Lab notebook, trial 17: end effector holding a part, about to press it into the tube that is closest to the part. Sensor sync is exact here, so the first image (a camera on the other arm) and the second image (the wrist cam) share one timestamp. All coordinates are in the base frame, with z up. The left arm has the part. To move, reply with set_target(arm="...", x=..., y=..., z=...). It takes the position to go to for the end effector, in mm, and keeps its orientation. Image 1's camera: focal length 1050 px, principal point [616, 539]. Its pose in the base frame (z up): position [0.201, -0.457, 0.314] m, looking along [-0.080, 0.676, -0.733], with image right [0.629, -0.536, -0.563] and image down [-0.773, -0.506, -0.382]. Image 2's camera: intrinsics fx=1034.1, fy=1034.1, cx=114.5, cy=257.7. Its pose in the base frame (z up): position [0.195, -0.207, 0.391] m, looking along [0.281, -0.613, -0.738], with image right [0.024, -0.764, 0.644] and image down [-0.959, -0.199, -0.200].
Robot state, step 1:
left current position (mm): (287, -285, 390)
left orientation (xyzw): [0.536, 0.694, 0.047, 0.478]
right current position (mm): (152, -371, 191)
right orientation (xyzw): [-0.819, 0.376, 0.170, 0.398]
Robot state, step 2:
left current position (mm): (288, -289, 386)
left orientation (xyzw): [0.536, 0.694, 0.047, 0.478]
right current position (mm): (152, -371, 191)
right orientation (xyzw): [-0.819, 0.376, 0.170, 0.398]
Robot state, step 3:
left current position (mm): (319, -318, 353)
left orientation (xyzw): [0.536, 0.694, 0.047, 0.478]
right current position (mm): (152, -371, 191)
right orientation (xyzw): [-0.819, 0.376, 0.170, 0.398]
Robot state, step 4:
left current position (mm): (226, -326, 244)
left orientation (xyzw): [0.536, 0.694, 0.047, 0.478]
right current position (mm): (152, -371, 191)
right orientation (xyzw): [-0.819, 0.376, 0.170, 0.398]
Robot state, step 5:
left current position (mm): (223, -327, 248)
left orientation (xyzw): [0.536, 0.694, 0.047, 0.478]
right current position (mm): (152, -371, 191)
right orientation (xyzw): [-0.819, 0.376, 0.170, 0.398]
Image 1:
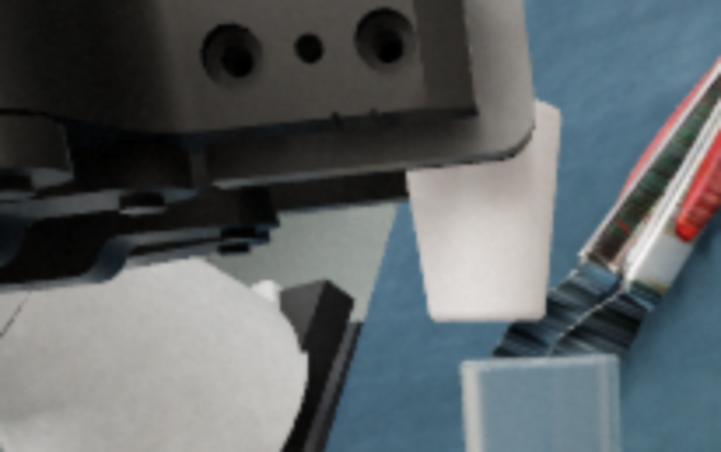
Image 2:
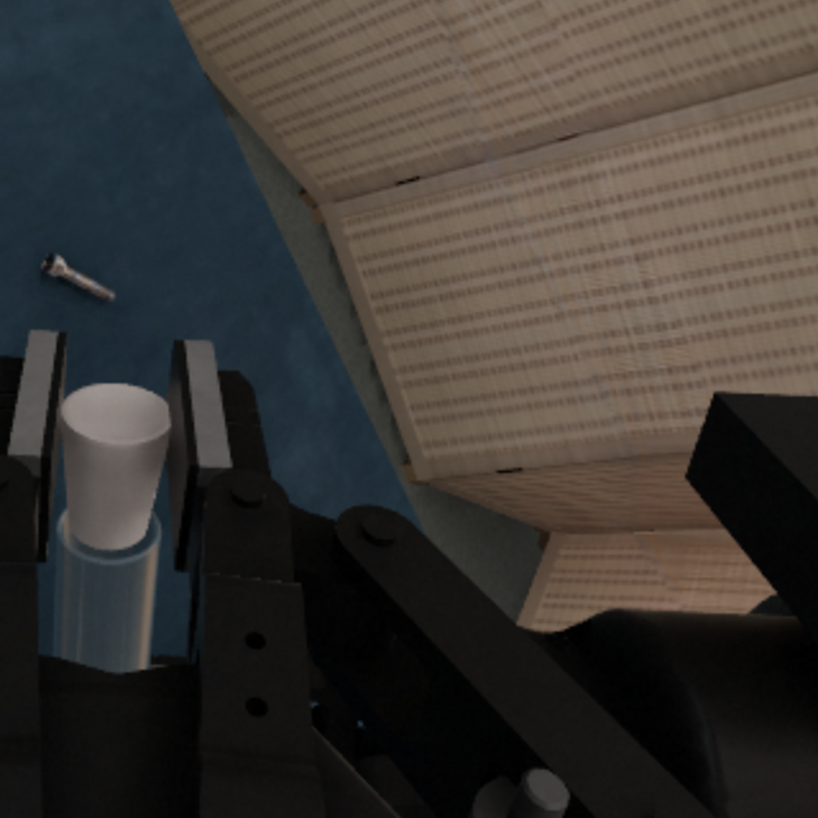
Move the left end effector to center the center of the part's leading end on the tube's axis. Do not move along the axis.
set_target(arm="left", x=227, y=-330, z=244)
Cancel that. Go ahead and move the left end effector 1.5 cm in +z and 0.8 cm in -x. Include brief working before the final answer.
Now at (223, -327, 248)
Move by (-8, 0, 15)
x: 223 - 8 = 215
y: -327 + 0 = -327
z: 248 + 15 = 263
So: set_target(arm="left", x=215, y=-327, z=263)
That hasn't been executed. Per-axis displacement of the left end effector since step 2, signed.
(-65, -38, -138)
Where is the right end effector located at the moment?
(152, -371, 191)
